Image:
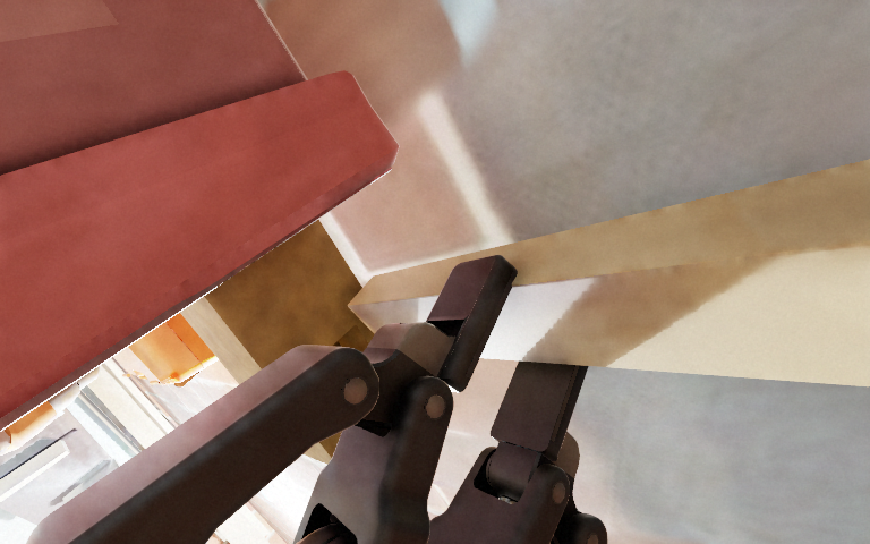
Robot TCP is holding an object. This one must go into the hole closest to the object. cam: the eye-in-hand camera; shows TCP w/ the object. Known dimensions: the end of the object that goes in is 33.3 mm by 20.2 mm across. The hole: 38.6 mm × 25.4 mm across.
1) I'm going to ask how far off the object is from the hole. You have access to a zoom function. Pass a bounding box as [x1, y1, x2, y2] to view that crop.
[260, 140, 630, 510]
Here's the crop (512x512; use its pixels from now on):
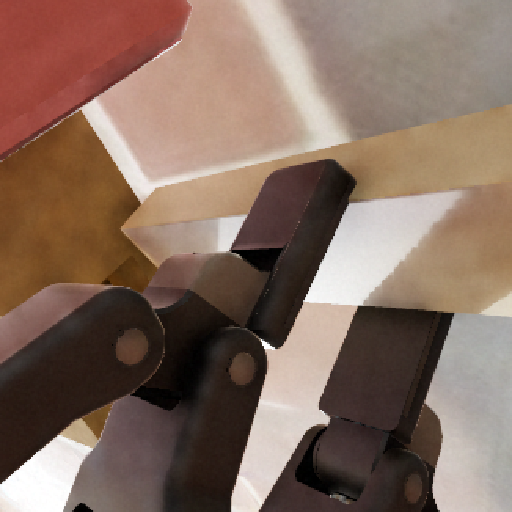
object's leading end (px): (168, 240)
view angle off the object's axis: 28°
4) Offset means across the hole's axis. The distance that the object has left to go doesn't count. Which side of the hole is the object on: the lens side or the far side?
the far side
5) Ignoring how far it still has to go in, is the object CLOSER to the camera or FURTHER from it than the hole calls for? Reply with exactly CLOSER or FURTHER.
FURTHER
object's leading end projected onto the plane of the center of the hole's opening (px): (149, 242)
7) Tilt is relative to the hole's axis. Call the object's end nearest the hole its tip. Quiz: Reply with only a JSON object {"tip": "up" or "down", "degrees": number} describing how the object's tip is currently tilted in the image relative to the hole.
{"tip": "up", "degrees": 2}
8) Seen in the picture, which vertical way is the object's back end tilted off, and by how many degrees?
Down, 2°
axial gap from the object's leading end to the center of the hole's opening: 11.9 mm
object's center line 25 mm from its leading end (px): (205, 238)
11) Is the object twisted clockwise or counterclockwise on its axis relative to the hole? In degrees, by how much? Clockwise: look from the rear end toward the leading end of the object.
9° counterclockwise
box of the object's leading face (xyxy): [118, 187, 213, 292]
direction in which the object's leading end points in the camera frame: [-0.58, 0.11, 0.81]
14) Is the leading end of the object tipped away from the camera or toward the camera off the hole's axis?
away
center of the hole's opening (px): (136, 319)
